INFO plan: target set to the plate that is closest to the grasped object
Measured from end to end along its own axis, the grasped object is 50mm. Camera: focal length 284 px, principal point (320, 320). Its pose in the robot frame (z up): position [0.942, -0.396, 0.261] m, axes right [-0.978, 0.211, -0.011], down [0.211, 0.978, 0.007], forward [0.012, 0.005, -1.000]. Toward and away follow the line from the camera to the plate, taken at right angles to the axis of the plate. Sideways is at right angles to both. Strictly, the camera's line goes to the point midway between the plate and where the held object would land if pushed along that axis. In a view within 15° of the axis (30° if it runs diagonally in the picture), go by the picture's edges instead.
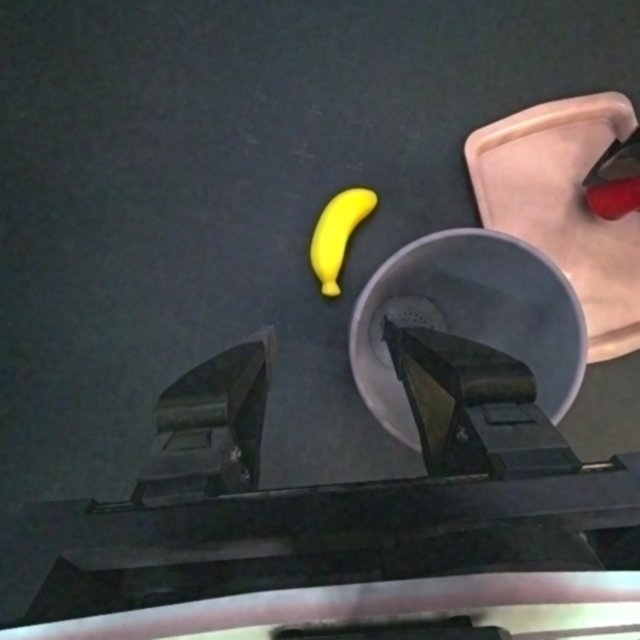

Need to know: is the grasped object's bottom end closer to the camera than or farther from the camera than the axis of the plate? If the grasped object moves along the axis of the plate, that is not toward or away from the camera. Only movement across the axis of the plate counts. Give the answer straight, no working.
Farther

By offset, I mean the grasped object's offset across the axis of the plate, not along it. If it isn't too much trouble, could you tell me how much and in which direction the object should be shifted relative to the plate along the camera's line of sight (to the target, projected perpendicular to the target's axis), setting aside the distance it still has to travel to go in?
25.8 mm toward the camera

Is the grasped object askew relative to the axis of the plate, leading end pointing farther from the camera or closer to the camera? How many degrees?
5° closer

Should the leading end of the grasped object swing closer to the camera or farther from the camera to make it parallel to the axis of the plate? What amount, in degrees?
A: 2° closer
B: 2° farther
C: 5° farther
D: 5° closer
C

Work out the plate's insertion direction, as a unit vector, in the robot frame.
[0.00, 0.00, -1.00]

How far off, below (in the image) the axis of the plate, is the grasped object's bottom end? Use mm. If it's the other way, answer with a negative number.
-18.0

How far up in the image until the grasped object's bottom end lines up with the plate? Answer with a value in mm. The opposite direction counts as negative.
-18.0

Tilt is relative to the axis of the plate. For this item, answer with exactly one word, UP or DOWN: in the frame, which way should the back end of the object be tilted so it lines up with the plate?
DOWN

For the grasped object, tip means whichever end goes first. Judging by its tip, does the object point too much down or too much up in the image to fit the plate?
down

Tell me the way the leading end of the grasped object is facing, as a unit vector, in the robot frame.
[0.07, 0.09, -0.99]

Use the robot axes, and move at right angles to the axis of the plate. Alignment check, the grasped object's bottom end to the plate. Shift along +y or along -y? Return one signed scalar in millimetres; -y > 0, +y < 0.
-21.8

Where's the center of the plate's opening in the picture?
(579, 230)

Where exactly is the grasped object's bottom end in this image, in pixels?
(607, 196)

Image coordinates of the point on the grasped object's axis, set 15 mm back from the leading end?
(627, 186)

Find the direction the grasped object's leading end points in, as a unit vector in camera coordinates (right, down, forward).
[-0.04, 0.10, 0.99]

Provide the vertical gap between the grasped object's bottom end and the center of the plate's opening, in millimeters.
6.2

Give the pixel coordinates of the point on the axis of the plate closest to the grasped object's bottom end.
(586, 227)

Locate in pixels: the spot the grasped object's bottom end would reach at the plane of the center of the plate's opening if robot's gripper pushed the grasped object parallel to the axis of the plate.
(600, 199)
